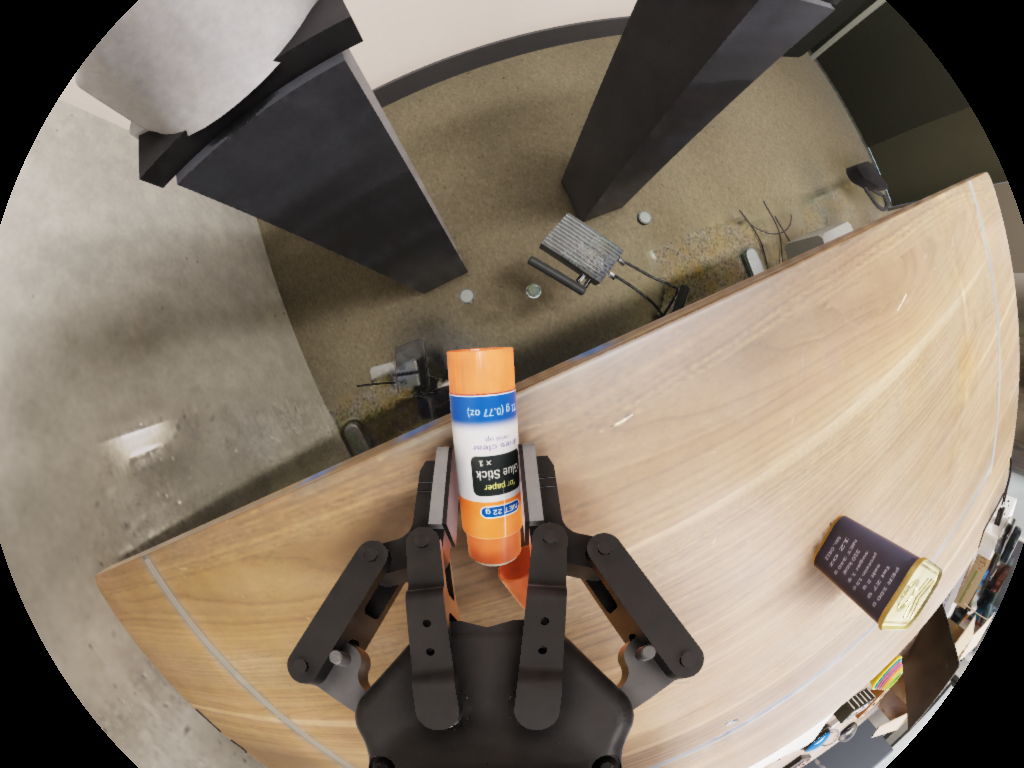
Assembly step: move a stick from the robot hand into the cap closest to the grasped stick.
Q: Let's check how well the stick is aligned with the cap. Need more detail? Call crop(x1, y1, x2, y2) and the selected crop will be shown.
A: crop(310, 340, 600, 630)
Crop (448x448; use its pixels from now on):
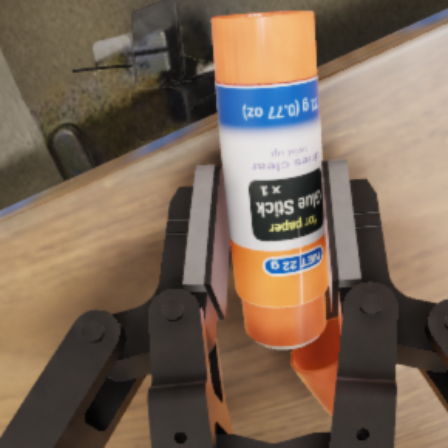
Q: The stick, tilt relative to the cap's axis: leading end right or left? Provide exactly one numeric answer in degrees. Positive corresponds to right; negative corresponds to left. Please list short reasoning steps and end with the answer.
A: Leading end at (286, 330)
50 mm back along its center line: (273, 179)
If it were straight, that would be at (198, 199)
The difference has a component of 74.0 px right
At about 3.56 px/mm, that's 74.0 / 3.56 = 20.8 mm
Its rear end leans asin(20.8 / 50) = 25° that way, so its leading end points left
Final answer: -25
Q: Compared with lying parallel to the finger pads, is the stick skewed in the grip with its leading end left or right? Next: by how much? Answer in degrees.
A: 0 deg
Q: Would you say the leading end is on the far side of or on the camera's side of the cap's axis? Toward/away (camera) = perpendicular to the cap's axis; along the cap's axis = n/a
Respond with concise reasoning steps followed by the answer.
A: Leading end at (286, 330), cap at (326, 343)
Gap along the axis ≈ 15.3 mm
Pushed straight in, it lands at (310, 363)
Its miss has a component of 8.4 px towards the camera
Scale that way ≈ 1.62 px/mm
Offset = 8.4 / 1.62 = 5.2 mm
Final answer: Camera's side
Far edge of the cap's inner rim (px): (314, 328)
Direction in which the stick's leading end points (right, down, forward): [0.05, 0.99, 0.13]
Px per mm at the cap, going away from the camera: 1.6
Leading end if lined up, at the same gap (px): (303, 310)
